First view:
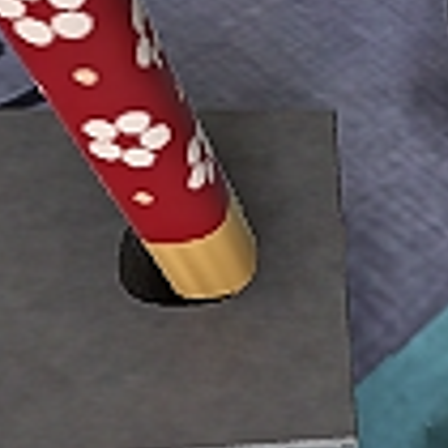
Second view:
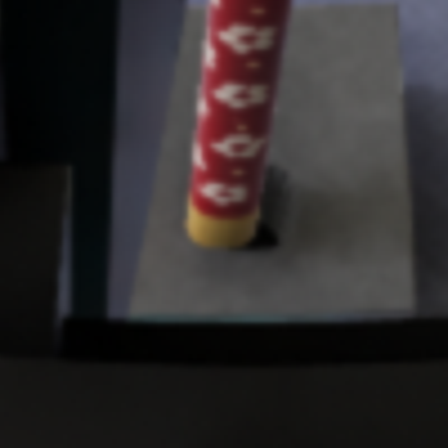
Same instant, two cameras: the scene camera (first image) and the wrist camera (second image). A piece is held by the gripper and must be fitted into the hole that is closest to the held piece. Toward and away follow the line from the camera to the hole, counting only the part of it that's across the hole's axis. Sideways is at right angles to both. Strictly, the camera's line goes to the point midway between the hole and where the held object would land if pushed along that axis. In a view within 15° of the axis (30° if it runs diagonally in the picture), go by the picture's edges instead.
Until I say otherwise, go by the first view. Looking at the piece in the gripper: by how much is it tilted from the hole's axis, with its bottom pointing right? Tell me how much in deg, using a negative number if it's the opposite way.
10.6
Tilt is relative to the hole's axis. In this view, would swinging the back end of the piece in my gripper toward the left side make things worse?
Yes
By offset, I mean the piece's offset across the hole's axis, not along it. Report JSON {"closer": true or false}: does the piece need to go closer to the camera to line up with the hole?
{"closer": false}
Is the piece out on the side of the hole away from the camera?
No
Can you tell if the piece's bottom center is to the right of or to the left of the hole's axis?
right
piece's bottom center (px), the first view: (218, 268)
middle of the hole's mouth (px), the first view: (186, 252)
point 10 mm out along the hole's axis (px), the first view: (168, 180)
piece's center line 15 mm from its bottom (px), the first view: (153, 156)
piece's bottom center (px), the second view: (221, 225)
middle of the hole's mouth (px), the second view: (246, 205)
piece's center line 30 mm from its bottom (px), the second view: (238, 99)
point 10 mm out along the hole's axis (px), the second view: (253, 181)
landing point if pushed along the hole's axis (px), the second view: (220, 228)
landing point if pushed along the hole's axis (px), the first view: (219, 277)
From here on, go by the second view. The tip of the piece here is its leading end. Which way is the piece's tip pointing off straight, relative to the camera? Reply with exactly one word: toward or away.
toward
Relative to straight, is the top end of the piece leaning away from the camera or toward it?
It leans 10.6 degrees away from the camera.
